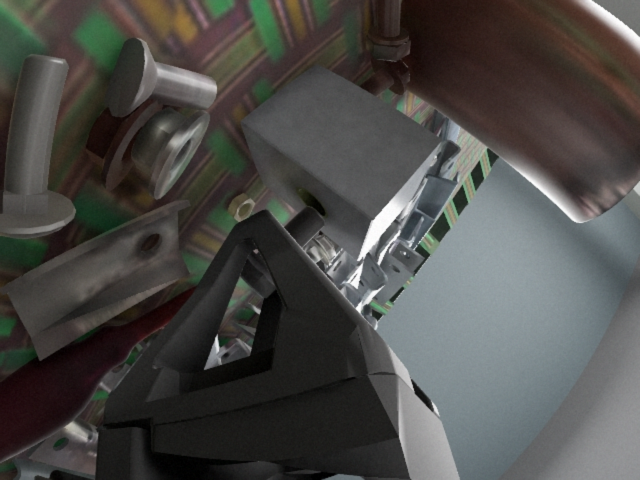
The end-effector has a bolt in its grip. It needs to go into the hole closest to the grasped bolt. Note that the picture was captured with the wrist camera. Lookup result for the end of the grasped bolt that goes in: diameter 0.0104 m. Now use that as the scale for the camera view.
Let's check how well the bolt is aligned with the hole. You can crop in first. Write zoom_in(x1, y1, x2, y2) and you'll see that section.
zoom_in(220, 170, 370, 320)
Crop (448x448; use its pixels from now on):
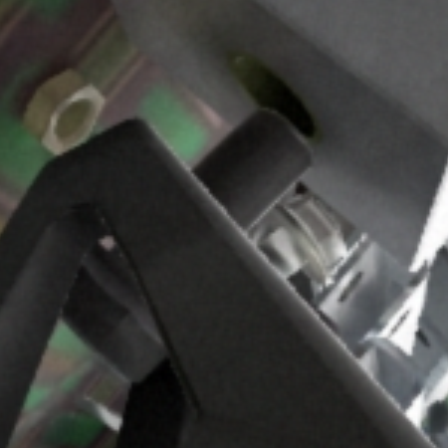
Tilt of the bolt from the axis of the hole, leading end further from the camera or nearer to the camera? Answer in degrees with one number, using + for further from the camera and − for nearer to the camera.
-4
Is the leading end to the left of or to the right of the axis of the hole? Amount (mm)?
4.4 mm right
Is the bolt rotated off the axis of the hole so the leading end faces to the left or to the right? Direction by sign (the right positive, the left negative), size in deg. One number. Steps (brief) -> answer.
Leading end at (289, 132)
30 mm back along its center line: (117, 301)
If it were straight, that would be at (123, 306)
The difference has a component of 7.7 px to the left
At about 8.28 px/mm, that's 7.7 / 8.28 = 0.9 mm
Its rear end leans asin(0.9 / 30) = 2° that way, so its leading end points to the right
So: +2
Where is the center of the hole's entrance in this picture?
(274, 97)
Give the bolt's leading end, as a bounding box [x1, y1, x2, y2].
[261, 101, 318, 162]
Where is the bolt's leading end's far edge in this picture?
(282, 138)
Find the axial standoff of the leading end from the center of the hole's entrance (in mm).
2.0
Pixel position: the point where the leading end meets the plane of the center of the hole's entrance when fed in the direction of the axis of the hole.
(299, 121)
